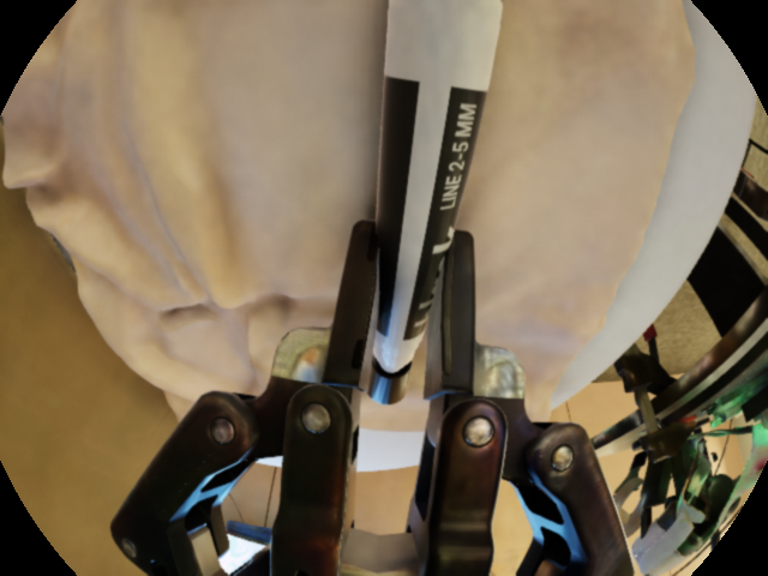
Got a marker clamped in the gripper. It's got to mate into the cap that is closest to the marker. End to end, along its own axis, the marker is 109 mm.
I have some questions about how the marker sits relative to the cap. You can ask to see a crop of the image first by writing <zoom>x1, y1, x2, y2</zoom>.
<zoom>320, 270, 450, 400</zoom>
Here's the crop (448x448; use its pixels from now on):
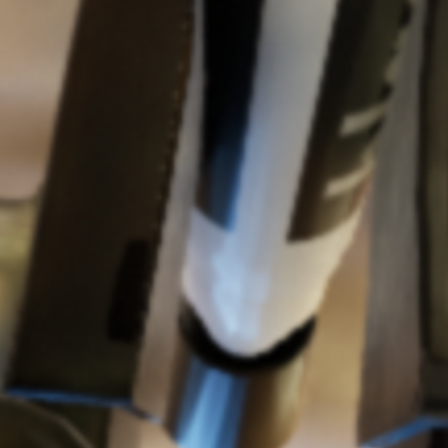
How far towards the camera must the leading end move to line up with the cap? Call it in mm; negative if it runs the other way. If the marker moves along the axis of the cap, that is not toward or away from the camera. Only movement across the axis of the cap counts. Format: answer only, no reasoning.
-1.8
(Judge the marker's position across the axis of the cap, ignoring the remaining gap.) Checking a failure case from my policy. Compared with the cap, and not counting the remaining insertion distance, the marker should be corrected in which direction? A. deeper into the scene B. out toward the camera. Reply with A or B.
A
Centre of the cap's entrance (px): (246, 310)
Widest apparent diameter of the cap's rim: 132 px
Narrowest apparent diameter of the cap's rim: 112 px
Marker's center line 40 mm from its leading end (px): (289, 71)
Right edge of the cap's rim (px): (312, 323)
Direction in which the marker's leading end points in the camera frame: [-0.07, 0.69, 0.72]
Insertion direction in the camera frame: [-0.08, 0.70, 0.71]
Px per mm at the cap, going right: 9.1
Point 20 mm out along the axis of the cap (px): (267, 204)
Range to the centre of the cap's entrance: 11.2 cm
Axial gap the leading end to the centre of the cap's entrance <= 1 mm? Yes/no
Yes
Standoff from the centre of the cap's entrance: 0.5 mm
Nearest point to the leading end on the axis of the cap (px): (247, 308)
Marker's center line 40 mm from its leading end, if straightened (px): (294, 67)
